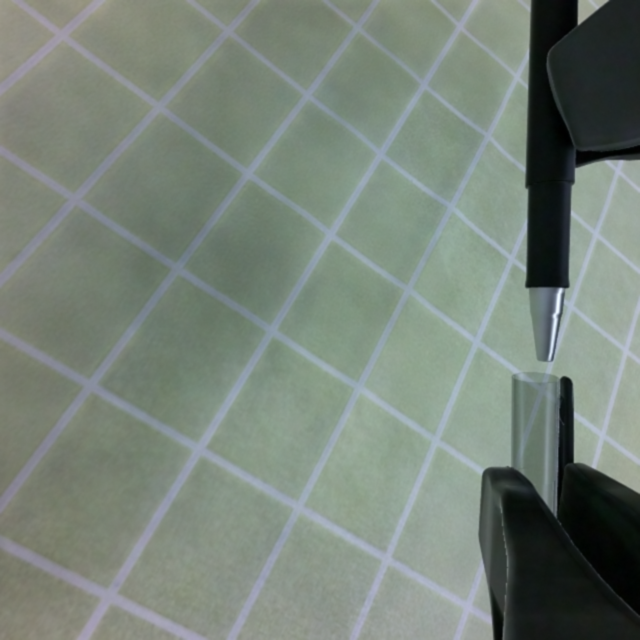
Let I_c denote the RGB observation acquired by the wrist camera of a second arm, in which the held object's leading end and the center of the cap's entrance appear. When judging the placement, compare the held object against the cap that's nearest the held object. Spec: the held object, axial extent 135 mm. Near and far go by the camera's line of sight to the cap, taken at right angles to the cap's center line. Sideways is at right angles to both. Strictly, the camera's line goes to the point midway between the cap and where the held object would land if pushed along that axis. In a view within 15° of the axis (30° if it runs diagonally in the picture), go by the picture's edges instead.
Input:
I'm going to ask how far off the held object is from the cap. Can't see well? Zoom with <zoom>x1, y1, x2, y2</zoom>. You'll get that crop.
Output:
<zoom>410, 210, 640, 440</zoom>
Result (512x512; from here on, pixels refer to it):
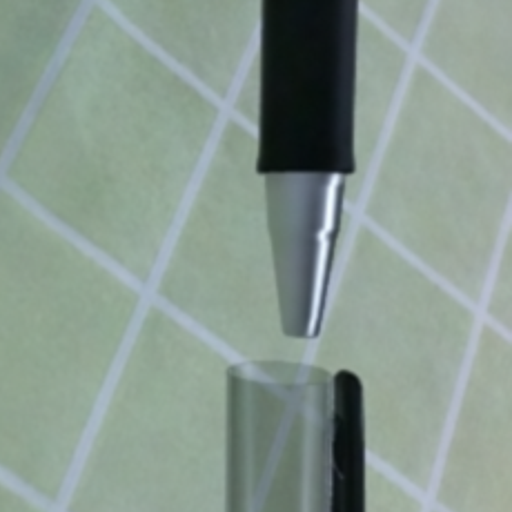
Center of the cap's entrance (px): (278, 372)
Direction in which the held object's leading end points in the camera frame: [-0.01, 1.00, 0.03]
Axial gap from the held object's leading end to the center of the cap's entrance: 5 mm
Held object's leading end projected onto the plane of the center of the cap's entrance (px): (299, 383)
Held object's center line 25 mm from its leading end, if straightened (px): (305, 69)
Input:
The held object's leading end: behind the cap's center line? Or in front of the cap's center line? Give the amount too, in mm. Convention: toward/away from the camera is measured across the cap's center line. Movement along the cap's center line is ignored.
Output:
In front, 4 mm
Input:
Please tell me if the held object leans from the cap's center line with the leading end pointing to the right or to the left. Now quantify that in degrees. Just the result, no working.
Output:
0°
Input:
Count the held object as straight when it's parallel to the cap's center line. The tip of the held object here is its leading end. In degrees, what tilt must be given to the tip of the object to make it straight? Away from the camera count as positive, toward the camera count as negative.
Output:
+6°
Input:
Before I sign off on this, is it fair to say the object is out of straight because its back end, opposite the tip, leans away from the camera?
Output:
Yes
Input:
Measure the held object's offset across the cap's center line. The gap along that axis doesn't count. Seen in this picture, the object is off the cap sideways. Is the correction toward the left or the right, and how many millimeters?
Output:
Toward the left, 2 mm
